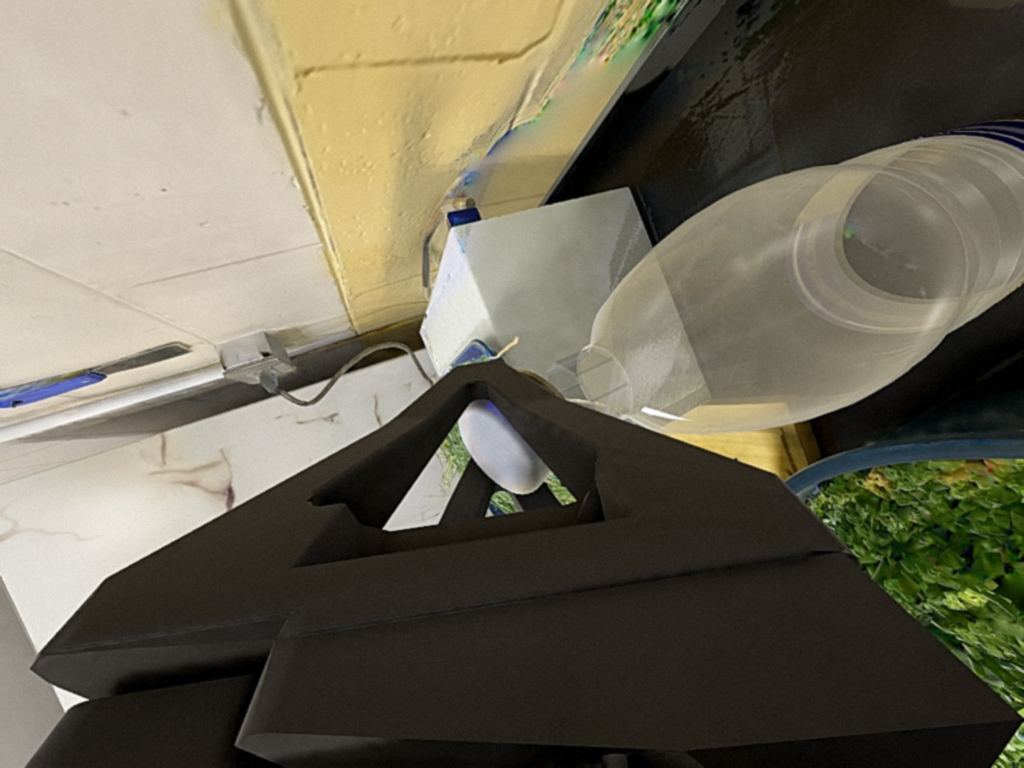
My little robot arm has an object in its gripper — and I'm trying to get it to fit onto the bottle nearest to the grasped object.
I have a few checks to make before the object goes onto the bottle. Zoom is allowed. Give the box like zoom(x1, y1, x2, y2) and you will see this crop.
zoom(430, 340, 640, 550)
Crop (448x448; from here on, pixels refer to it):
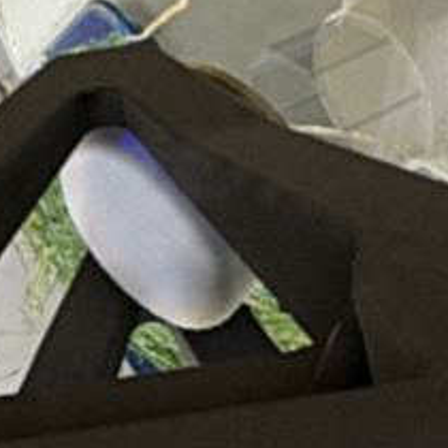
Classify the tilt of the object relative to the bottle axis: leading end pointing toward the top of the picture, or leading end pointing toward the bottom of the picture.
up
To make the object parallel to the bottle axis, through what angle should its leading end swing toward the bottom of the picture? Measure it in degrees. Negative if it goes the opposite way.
13
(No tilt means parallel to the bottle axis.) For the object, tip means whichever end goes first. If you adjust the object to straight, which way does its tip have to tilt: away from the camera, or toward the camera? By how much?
Toward the camera, 14 degrees
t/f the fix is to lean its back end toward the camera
false
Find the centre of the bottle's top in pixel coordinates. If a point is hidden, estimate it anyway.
[293, 128]
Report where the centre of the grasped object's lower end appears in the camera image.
[222, 164]
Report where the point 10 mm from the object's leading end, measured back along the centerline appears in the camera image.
[176, 204]
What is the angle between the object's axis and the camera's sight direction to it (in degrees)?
55
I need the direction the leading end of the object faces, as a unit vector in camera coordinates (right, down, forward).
[0.66, -0.48, 0.58]
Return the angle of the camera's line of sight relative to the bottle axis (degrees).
62
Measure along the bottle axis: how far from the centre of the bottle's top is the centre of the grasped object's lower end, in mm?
13 mm
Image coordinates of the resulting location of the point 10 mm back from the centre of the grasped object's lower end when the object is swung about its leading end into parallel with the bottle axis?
[161, 193]
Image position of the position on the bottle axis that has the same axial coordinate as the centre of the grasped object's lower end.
[222, 162]
